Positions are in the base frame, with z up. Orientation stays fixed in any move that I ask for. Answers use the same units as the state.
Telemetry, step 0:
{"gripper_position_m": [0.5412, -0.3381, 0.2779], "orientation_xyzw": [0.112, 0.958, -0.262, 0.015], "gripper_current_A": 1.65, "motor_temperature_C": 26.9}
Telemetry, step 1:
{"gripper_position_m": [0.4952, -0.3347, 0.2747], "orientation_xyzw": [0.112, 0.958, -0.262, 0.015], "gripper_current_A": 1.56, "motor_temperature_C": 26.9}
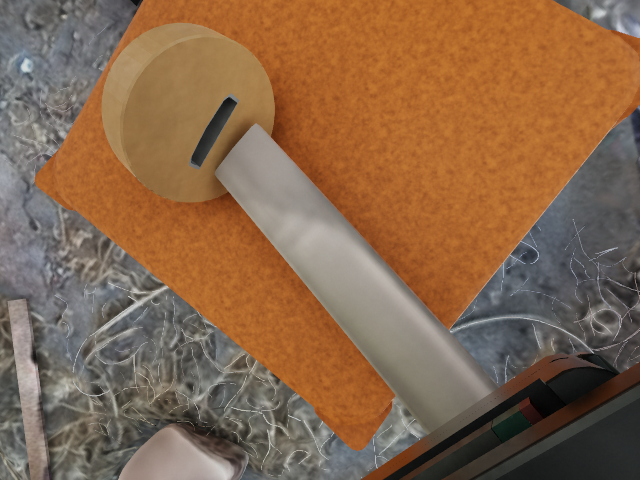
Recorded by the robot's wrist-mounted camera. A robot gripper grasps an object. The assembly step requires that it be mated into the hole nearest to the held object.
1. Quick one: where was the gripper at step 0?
[0.5412, -0.3381, 0.2779]

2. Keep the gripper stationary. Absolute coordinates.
[0.4952, -0.3347, 0.2747]
